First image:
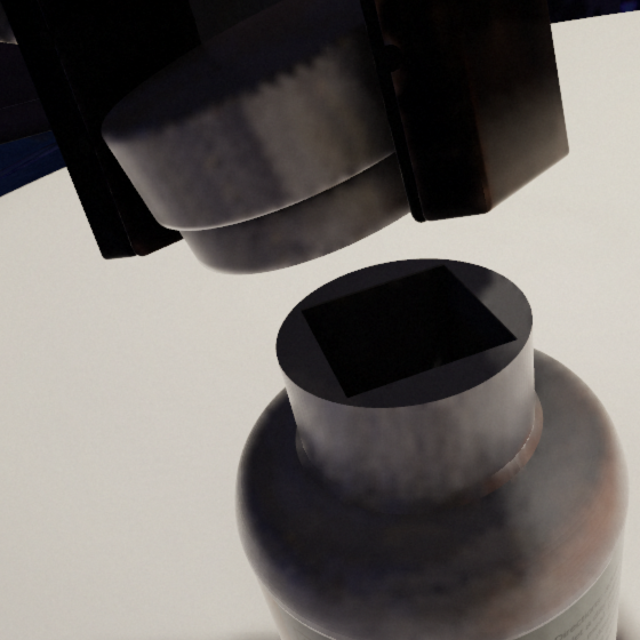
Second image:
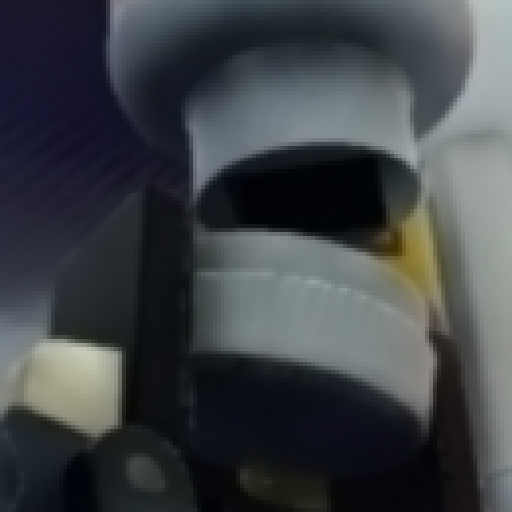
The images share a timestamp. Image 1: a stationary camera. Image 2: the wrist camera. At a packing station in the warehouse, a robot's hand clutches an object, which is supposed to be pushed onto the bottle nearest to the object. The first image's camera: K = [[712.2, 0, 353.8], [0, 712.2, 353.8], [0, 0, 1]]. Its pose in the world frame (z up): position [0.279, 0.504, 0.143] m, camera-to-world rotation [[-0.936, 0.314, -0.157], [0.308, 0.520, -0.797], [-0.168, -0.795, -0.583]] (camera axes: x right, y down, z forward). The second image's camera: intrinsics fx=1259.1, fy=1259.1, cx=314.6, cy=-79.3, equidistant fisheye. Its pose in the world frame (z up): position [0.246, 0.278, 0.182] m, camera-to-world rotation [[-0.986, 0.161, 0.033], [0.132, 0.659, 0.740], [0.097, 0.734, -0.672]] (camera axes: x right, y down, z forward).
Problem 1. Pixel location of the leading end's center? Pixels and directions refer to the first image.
(333, 180)

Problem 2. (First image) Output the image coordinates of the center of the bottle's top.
(400, 323)

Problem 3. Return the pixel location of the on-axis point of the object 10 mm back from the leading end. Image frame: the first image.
(295, 99)

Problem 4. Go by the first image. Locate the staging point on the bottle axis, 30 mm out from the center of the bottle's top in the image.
(361, 77)

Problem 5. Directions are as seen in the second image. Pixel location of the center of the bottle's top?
(308, 203)

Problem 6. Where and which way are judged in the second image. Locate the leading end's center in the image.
(288, 304)

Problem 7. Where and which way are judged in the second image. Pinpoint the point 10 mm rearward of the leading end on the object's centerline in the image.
(276, 373)

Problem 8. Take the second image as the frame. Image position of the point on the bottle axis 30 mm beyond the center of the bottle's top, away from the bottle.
(330, 401)

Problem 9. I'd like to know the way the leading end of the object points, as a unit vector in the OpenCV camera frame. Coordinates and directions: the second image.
[0.14, -0.70, 0.70]

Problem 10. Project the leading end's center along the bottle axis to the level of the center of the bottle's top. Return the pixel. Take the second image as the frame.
(277, 186)

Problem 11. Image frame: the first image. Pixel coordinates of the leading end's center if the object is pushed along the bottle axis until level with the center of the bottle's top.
(359, 309)

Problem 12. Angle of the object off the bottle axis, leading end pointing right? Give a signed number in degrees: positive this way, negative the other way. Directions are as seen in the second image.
13

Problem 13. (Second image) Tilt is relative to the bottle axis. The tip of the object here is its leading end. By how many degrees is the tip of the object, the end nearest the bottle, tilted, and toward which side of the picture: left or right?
13° to the right

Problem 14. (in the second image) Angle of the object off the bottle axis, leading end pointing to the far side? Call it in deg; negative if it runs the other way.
3

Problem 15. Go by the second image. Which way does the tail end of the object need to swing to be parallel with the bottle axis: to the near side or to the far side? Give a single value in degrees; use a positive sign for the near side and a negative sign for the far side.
-3

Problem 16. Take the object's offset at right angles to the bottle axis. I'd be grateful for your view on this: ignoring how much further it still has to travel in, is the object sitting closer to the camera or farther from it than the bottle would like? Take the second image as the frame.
closer

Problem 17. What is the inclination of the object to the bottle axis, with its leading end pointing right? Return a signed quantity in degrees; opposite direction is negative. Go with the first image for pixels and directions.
14
